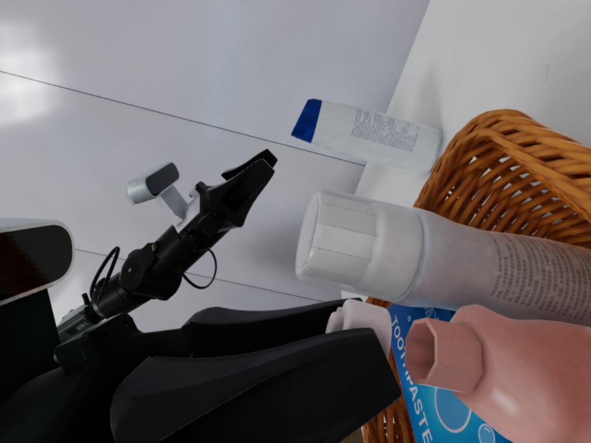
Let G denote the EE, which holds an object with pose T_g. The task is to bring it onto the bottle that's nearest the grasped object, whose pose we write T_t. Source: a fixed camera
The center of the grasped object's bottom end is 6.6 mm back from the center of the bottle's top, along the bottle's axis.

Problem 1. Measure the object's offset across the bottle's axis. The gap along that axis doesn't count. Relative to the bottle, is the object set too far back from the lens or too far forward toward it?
Too far back from the lens, 14.3 mm.

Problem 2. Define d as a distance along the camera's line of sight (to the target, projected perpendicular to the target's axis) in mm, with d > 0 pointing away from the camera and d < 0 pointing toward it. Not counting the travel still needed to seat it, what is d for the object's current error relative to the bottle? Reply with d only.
14.3

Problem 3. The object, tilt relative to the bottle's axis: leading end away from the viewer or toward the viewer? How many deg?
toward, 8°

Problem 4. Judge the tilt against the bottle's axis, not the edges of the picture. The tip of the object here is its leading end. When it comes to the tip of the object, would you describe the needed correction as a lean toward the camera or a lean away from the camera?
Away

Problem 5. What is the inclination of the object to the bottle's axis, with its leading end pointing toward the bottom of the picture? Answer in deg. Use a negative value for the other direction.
4

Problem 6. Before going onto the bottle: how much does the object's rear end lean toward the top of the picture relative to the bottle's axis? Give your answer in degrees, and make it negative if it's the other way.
4
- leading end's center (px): [380, 345]
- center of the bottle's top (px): [419, 350]
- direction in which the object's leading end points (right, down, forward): [0.97, 0.25, -0.05]
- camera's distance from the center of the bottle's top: 11.4 cm
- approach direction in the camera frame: [0.97, 0.23, 0.10]
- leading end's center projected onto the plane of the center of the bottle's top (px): [398, 348]
